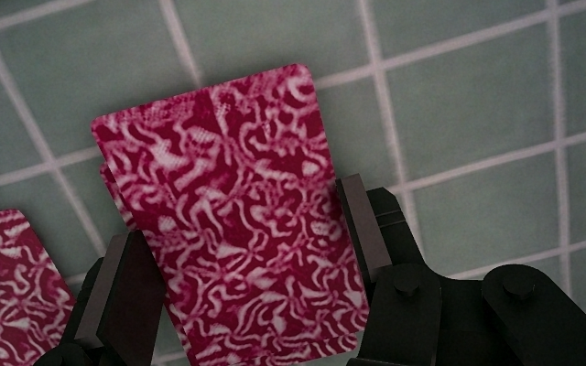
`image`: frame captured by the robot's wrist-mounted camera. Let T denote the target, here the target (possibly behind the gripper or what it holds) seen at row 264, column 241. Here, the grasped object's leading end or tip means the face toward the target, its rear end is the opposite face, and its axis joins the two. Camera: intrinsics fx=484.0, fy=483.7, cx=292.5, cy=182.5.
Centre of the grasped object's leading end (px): (246, 232)
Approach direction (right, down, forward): [-0.04, -0.41, 0.91]

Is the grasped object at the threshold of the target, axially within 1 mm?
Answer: No
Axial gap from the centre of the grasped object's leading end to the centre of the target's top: 6.0 mm
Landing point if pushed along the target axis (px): (247, 222)

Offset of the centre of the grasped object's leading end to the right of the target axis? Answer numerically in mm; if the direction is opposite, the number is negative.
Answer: 0.7

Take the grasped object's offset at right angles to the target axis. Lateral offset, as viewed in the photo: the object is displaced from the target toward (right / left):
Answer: Right

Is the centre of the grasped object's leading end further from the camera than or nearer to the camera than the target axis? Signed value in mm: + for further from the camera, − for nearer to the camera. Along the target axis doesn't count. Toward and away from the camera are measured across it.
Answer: -15.0
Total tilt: 1 degree
